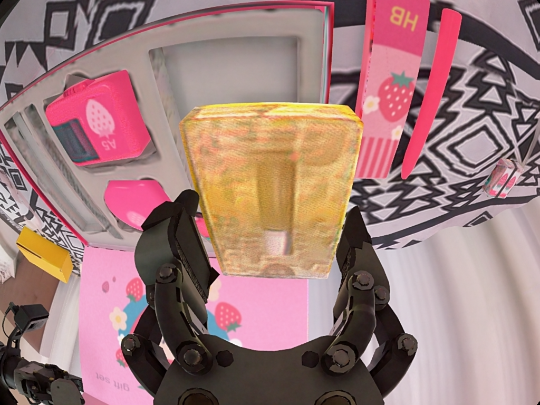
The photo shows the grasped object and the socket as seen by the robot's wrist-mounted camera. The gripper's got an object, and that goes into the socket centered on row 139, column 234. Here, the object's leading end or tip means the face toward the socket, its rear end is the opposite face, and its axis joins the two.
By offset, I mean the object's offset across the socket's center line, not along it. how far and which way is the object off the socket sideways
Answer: 29.4 mm right

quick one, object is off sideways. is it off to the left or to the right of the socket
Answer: to the right

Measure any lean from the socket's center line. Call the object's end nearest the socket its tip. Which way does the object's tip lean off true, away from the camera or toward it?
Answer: Away

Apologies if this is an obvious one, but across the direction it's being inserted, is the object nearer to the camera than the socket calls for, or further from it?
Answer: further

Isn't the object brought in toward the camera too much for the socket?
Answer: No
